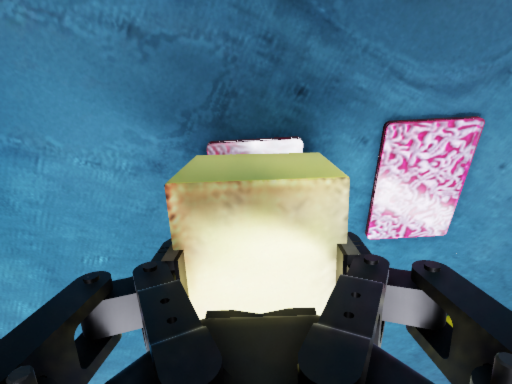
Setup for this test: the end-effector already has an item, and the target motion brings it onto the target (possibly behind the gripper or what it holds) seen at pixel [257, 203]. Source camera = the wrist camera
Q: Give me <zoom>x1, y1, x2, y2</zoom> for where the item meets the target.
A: <zoom>100, 94, 390, 384</zoom>
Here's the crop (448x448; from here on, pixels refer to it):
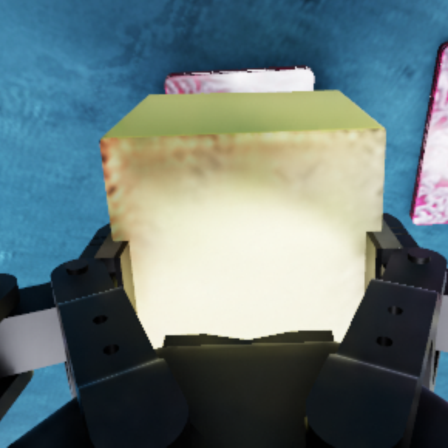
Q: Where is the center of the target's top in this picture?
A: [243, 168]
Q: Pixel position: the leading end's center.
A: [247, 185]
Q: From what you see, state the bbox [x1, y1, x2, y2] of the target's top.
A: [163, 69, 315, 248]
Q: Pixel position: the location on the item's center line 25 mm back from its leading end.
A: [248, 209]
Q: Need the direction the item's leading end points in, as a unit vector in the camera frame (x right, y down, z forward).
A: [0.00, -0.28, 0.96]
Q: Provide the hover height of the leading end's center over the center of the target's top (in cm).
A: 1.78
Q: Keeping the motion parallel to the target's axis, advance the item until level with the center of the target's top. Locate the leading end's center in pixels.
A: [245, 161]
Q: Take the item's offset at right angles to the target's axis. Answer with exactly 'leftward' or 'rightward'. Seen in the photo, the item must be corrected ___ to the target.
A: leftward
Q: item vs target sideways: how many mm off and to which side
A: 1.1 mm, right
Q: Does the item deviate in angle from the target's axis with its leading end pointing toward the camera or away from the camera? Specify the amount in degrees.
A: 15.3 deg away
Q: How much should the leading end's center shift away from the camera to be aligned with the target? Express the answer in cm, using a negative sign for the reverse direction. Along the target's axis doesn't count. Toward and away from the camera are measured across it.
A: +0.38
